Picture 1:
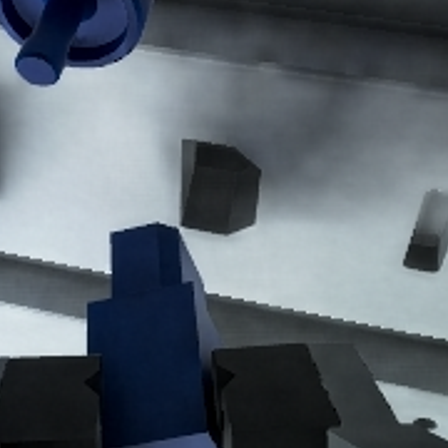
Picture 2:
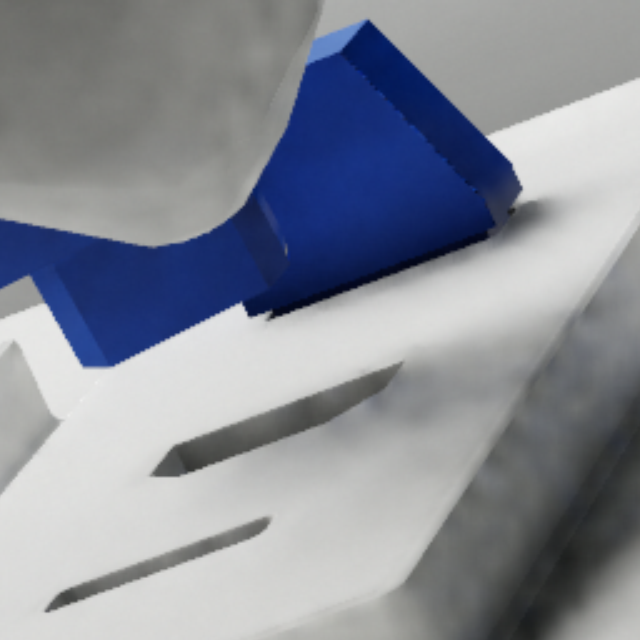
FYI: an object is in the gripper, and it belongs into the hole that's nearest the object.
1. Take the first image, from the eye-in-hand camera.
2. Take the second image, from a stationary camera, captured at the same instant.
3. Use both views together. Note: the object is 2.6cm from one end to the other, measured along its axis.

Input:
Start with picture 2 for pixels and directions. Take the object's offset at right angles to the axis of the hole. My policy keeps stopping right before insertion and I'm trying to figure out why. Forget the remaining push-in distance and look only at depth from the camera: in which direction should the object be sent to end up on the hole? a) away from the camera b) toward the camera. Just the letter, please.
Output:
b
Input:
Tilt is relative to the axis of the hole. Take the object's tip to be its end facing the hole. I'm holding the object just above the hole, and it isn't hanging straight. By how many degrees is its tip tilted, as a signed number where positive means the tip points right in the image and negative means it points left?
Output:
4°
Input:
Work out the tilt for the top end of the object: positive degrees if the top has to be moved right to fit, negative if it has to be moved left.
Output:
+4°
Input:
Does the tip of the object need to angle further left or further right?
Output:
Further left
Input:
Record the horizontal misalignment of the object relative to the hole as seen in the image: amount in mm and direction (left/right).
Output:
2.4 mm left
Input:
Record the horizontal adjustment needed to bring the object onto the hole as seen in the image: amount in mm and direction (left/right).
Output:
2.4 mm right
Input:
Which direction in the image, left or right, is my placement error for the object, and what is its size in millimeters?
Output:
Left, 2.4 mm
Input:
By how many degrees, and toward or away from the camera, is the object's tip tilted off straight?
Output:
15 degrees, away from the camera.
